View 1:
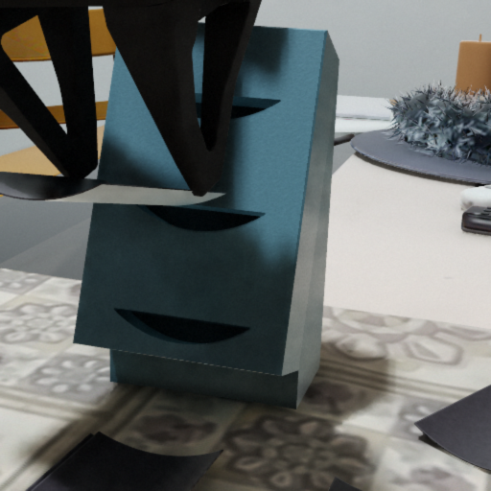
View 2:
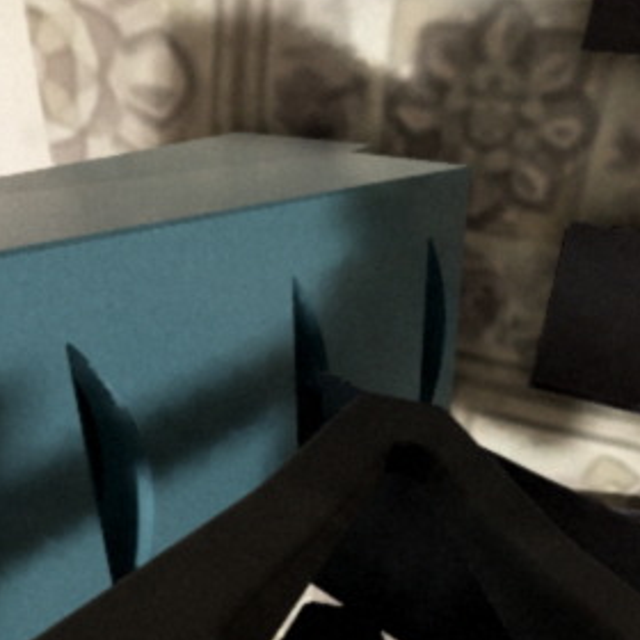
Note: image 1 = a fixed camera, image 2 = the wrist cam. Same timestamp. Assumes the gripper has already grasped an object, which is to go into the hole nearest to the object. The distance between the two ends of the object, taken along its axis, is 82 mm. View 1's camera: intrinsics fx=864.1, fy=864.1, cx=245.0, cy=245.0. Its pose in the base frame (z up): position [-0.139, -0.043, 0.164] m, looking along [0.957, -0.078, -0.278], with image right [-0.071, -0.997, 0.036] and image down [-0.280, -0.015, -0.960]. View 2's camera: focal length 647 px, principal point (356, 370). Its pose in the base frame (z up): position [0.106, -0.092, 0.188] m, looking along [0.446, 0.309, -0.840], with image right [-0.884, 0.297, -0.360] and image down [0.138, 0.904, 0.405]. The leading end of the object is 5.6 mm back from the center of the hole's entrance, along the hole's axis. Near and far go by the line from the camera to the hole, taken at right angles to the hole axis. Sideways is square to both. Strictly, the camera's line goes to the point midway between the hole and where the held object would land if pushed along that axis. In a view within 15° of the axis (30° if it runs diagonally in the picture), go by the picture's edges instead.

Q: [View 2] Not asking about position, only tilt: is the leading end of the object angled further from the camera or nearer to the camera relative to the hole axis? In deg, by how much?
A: nearer, 11.6°
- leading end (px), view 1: (163, 195)
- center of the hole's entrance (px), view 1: (194, 217)
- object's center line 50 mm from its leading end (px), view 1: (87, 190)
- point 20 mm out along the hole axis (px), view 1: (178, 211)
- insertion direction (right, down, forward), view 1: [0.22, 0.08, 0.97]
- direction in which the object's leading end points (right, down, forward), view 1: [0.39, -0.02, 0.92]
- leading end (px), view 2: (312, 470)
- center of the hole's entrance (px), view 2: (313, 399)
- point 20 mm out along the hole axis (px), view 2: (391, 433)
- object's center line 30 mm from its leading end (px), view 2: (445, 547)
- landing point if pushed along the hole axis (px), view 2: (292, 460)
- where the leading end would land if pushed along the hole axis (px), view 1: (167, 197)
